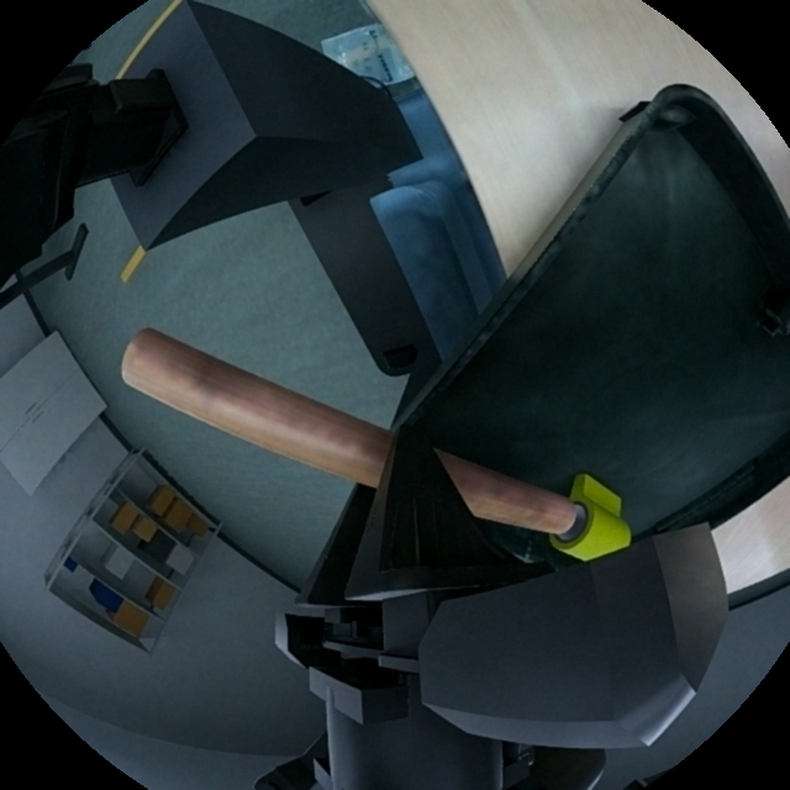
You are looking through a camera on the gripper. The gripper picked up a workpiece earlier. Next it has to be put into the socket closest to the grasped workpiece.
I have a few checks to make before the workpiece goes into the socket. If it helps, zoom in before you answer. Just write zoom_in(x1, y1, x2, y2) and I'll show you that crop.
zoom_in(470, 350, 670, 550)
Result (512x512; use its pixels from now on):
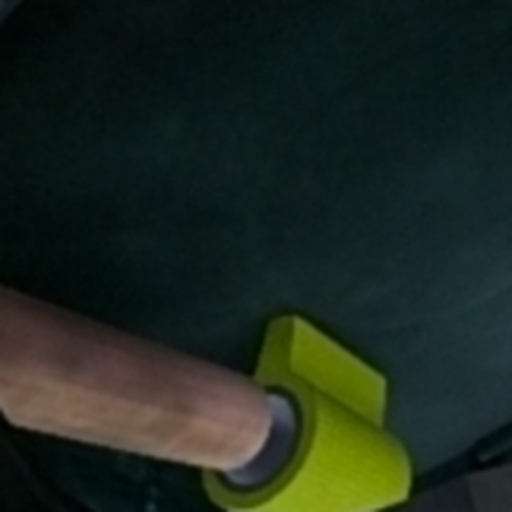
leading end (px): (235,423)
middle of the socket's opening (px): (256,438)
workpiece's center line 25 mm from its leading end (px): (175,406)
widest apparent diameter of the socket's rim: 96 px
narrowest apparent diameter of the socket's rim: 64 px
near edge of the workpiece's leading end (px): (269,439)
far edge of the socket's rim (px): (229,424)
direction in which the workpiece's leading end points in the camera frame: [0.87, 0.38, 0.31]
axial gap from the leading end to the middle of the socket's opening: 18.7 mm
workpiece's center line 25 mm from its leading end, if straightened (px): (171,388)
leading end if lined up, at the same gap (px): (214,416)
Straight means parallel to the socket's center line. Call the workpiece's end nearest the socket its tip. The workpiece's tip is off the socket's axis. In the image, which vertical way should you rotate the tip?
Down
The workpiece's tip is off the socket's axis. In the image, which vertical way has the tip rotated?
Up
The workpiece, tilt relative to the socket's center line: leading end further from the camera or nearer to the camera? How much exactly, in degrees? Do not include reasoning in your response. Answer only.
9.4 deg further
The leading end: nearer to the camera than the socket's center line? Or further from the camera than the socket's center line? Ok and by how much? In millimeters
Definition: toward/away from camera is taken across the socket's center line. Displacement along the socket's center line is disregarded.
8.3 mm nearer
